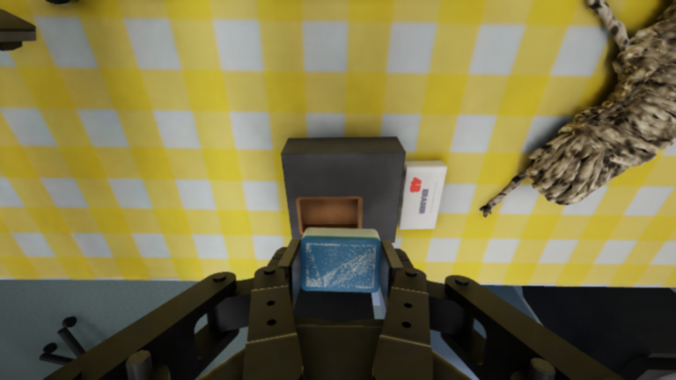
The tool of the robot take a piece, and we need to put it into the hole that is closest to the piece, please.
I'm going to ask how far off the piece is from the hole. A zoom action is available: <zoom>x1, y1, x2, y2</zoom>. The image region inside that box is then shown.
<zoom>300, 180, 440, 320</zoom>
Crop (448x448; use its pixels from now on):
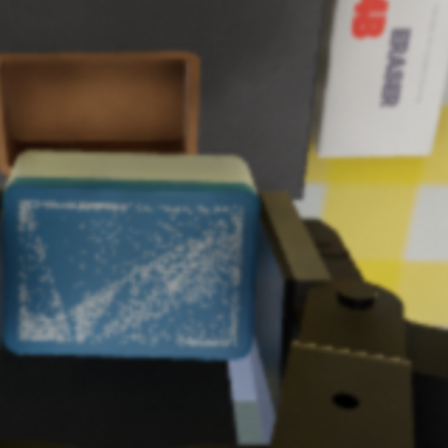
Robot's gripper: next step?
Tilt the piece's tail end 19 degrees farther from the camera, pivoting on its leading end. Move the piece 7.7 mm left and 4.5 mm farther from the camera. Then slide it straight in.
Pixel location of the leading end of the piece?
(129, 226)
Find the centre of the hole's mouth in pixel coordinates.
(95, 116)
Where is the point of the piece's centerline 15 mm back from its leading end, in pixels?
(129, 263)
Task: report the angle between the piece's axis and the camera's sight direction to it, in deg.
25 degrees
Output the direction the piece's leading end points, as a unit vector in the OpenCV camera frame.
[0.02, -0.20, 0.98]
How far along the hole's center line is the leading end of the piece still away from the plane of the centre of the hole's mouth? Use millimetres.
40.9 mm
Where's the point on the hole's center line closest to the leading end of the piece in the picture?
(88, 243)
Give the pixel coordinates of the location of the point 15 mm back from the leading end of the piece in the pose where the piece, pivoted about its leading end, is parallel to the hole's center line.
(130, 287)
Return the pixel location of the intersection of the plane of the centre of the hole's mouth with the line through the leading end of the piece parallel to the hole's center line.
(129, 101)
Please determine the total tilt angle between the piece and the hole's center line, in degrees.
19 degrees
